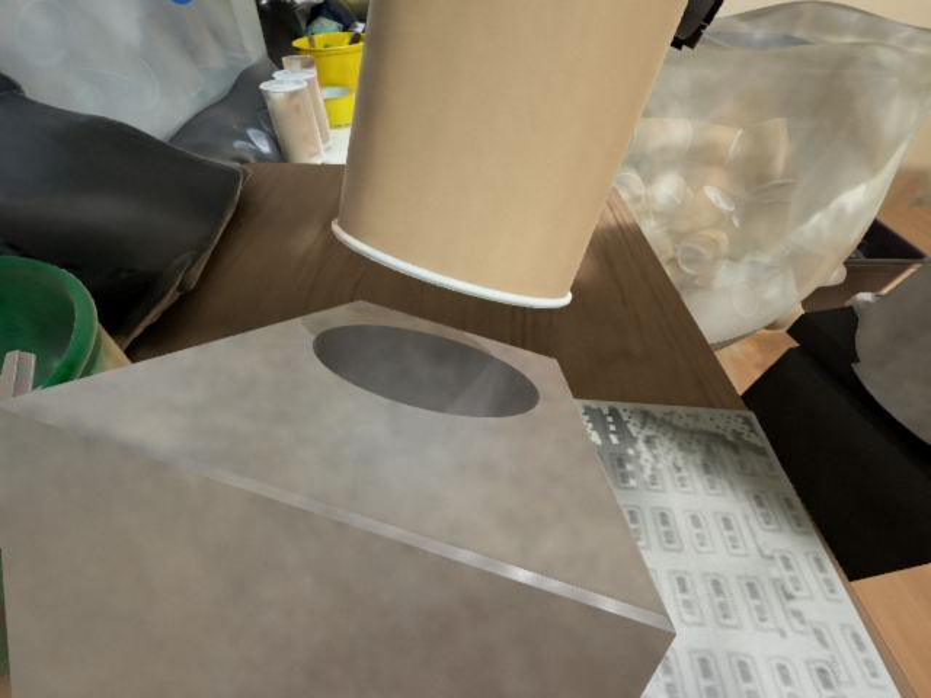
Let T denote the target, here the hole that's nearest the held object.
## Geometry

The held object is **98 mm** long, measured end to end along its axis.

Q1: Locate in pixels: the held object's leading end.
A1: [455, 262]

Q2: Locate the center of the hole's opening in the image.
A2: [431, 362]

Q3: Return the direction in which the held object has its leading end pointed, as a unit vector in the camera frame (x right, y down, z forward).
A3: [-0.30, 0.88, 0.38]

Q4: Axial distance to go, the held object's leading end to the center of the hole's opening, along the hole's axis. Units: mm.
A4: 30.3 mm

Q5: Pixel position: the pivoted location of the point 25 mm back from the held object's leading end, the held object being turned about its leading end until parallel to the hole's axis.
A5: [480, 167]

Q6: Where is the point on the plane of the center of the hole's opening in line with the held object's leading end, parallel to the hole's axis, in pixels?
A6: [429, 361]

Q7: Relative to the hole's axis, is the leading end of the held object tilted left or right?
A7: Left

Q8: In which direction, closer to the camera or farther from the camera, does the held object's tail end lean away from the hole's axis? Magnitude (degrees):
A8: 7.4° closer

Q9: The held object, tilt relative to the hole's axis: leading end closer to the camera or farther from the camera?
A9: Farther

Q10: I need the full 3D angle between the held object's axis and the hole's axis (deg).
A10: 7.6

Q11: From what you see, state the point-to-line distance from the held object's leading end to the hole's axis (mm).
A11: 0.8
